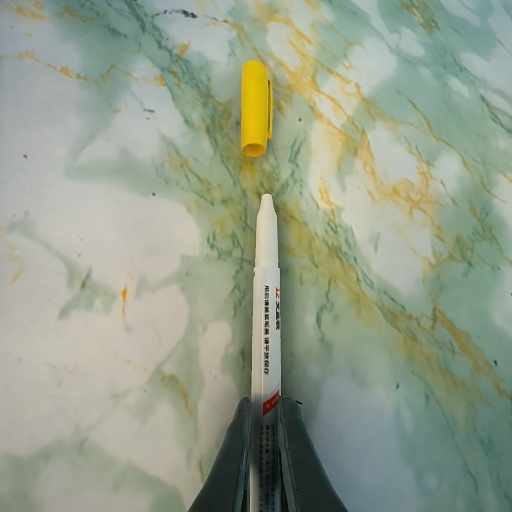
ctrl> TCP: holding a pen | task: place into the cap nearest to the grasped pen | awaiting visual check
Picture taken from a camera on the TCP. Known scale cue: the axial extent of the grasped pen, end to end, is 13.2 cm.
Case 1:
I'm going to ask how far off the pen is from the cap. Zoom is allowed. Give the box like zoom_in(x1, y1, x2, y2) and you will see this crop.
zoom_in(160, 80, 350, 270)
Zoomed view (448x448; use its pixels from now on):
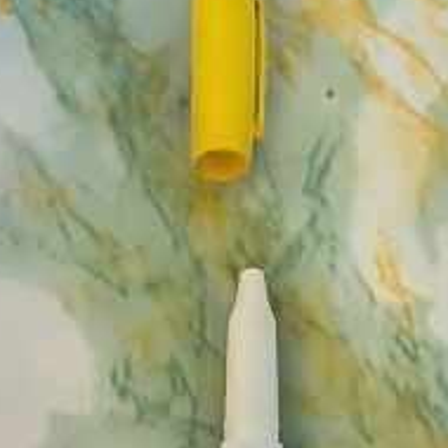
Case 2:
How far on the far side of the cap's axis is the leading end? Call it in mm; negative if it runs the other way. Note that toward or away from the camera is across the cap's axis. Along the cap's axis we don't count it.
-1.7
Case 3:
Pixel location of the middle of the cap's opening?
(221, 166)
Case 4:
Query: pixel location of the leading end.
(252, 260)
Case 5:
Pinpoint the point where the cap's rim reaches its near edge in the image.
(221, 150)
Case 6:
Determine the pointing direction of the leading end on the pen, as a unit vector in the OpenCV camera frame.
[0.01, -0.98, 0.21]
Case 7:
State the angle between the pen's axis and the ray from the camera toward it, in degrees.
64
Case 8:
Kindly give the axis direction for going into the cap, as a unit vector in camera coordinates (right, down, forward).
[0.01, -0.98, 0.21]
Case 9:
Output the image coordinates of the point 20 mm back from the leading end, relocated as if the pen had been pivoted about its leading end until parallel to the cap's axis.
(252, 370)
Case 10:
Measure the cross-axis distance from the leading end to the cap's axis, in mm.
5.9
